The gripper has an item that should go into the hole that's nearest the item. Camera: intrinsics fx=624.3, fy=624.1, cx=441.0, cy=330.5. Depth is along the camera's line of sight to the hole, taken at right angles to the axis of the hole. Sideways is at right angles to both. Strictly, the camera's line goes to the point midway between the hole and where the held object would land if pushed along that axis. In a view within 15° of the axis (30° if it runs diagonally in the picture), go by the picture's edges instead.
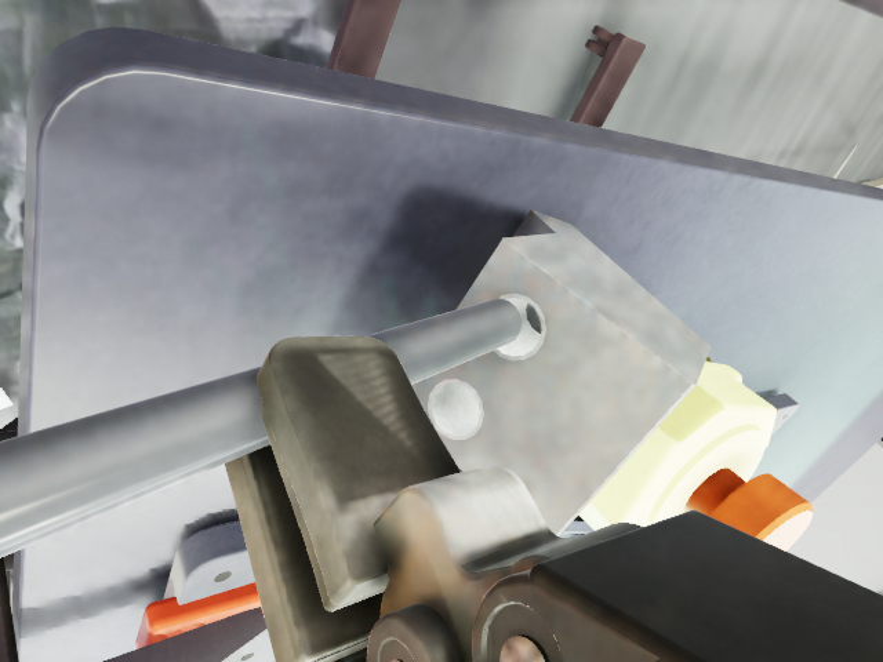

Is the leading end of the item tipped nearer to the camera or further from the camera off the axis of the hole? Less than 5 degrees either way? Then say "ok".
Nearer

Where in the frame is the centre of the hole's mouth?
(513,327)

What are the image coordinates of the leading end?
(504,320)

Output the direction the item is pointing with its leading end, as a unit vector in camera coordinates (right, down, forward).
[0.56, -0.19, 0.80]

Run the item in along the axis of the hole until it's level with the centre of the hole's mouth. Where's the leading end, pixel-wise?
(512,317)
